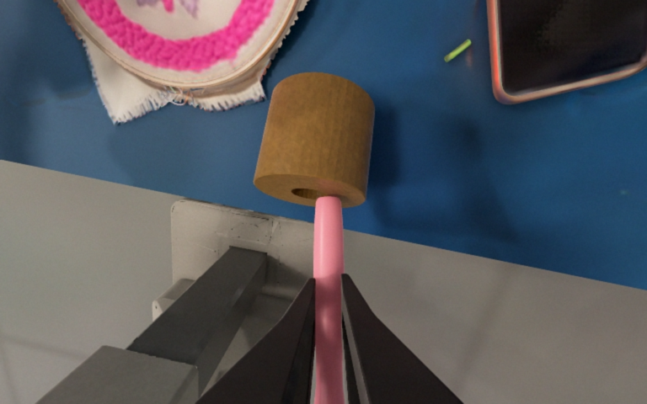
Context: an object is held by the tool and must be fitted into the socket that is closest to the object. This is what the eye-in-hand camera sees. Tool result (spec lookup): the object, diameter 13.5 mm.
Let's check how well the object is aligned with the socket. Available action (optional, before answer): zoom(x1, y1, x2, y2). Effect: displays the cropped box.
zoom(230, 150, 410, 330)
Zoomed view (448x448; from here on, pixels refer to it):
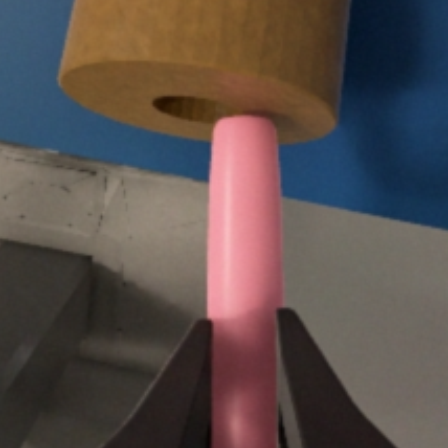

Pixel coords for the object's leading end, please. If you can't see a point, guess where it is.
(244, 122)

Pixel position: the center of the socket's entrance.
(198, 110)

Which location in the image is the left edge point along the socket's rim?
(151, 103)

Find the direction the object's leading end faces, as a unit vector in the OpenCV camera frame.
[0.00, -0.97, 0.23]

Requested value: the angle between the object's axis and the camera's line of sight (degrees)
76°

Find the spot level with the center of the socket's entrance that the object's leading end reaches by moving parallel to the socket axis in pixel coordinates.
(246, 109)

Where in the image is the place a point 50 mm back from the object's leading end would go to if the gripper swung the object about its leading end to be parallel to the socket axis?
(205, 406)

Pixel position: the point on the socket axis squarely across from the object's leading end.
(196, 123)

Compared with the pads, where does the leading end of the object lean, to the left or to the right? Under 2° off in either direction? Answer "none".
none

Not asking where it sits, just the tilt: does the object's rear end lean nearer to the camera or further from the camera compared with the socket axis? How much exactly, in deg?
0°

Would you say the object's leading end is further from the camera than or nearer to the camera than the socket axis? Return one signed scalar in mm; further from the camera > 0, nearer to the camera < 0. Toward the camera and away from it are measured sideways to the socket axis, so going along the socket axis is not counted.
-6

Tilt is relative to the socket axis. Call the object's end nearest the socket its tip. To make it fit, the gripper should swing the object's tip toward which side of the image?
Right
